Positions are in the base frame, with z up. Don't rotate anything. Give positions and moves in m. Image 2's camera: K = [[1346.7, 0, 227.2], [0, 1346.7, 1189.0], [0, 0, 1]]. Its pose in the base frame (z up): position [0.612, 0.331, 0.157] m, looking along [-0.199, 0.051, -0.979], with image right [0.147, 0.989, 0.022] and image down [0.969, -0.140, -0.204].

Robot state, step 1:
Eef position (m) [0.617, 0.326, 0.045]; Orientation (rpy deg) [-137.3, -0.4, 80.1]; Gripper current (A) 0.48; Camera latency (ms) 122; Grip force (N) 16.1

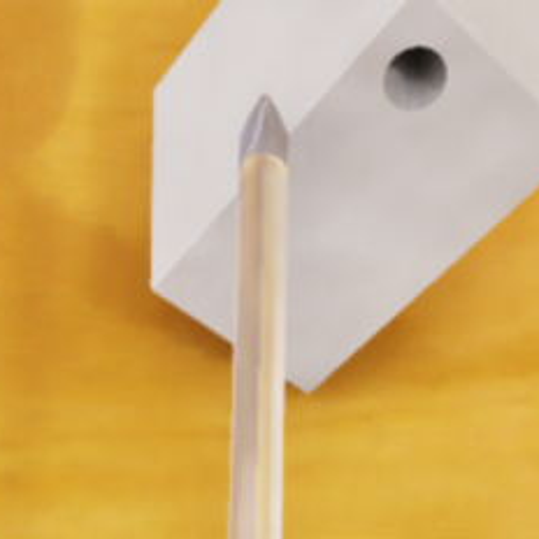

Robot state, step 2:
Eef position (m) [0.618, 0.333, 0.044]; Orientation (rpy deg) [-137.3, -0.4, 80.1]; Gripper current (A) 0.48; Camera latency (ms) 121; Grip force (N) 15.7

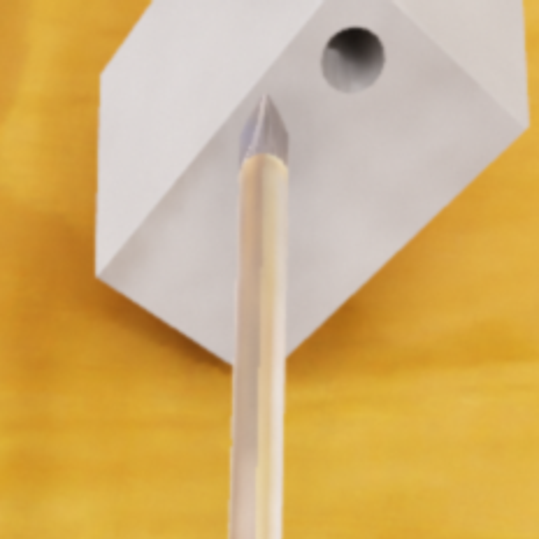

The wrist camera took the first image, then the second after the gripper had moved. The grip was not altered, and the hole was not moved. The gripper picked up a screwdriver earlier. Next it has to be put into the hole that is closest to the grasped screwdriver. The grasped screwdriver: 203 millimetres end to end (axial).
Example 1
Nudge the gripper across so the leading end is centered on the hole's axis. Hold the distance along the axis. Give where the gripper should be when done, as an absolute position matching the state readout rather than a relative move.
[0.619, 0.342, 0.043]
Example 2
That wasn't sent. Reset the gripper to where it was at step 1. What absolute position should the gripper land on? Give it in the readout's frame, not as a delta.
[0.617, 0.326, 0.045]
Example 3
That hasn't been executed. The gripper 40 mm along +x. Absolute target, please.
[0.658, 0.333, 0.044]
